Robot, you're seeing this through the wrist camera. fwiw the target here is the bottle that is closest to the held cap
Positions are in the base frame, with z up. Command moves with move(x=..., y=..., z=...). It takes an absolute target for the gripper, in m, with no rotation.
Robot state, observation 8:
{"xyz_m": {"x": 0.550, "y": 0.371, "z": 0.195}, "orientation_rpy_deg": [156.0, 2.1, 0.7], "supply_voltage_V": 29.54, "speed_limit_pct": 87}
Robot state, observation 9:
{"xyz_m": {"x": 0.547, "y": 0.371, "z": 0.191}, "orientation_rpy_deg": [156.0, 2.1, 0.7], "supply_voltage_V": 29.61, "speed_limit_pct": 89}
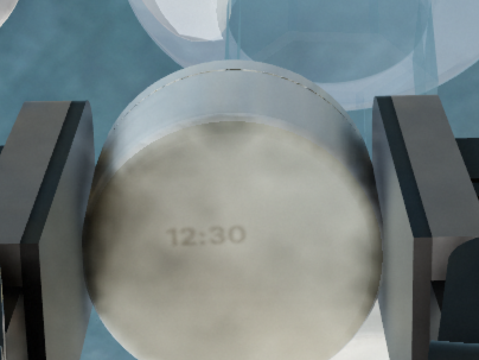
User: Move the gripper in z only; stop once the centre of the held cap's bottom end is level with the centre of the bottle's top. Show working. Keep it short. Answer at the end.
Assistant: Now at {"x": 0.547, "y": 0.371, "z": 0.191}
Move by {"x": 0.000, "y": 0.000, "z": -0.009}
x: 0.547 + 0.000 = 0.547
y: 0.371 + 0.000 = 0.371
z: 0.191 - 0.009 = 0.182
Answer: move(x=0.547, y=0.371, z=0.182)
